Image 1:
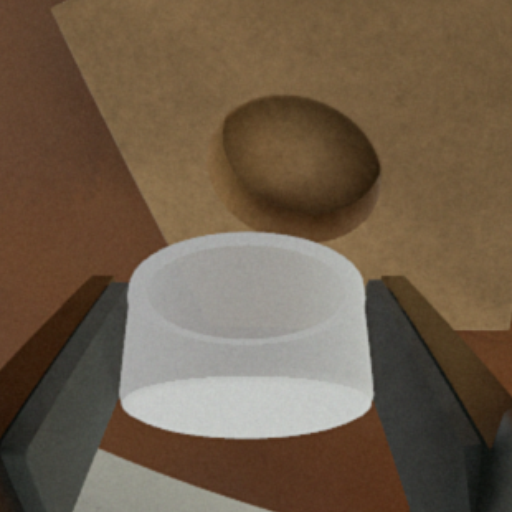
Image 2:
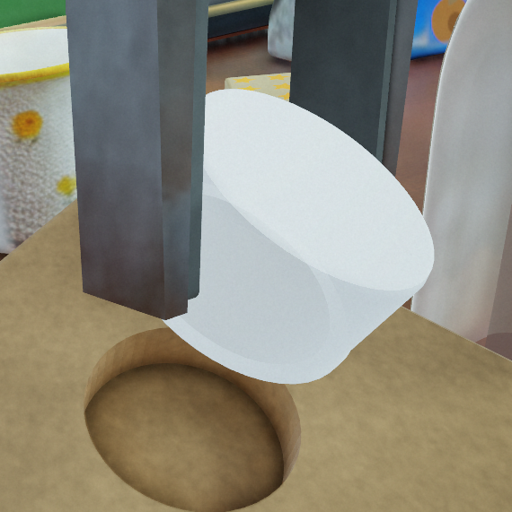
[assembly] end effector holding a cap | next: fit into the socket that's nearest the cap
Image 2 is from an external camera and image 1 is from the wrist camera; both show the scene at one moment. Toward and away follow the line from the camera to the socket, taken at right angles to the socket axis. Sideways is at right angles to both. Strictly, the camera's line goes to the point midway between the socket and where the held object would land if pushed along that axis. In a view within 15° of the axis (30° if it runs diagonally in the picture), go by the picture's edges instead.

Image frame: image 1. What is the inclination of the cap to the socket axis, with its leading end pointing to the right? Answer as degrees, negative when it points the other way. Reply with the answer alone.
-18
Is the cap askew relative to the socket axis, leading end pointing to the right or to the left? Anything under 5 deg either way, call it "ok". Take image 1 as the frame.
Left
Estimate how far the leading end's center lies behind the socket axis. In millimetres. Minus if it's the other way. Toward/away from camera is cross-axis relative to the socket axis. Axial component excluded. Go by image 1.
+0.1
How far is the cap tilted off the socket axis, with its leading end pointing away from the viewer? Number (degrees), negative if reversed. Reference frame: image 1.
-9
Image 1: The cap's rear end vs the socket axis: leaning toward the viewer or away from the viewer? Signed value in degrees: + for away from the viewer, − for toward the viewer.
+9
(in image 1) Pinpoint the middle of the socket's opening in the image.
[291, 176]
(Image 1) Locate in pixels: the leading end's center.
[246, 300]
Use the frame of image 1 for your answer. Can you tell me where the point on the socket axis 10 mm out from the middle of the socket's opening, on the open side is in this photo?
[282, 202]
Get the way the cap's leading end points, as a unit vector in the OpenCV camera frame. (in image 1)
[0.01, -0.86, 0.50]
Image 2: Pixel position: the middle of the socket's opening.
[191, 410]
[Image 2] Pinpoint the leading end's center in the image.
[234, 271]
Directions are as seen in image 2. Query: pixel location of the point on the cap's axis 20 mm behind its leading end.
[314, 178]
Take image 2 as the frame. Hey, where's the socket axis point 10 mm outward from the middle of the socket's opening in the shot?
[201, 379]
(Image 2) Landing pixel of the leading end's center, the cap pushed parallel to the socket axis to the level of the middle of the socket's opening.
[191, 410]
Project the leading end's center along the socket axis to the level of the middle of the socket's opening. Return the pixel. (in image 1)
[291, 176]
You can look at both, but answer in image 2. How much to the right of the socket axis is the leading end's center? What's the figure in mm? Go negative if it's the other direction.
0.0
